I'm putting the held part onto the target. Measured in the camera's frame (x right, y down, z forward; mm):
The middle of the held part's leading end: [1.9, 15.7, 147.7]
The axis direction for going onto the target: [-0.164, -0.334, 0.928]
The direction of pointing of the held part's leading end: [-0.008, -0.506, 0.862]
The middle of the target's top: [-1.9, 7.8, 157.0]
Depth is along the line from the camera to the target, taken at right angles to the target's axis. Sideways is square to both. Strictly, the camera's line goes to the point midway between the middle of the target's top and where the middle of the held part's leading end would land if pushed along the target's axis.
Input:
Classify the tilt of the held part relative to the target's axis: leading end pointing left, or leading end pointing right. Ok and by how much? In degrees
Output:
12.0 degrees right

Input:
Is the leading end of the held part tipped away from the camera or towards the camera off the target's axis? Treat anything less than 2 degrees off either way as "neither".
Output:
Towards

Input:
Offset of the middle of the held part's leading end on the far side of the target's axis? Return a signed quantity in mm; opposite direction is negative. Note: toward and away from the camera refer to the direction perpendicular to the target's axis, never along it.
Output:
+4.7
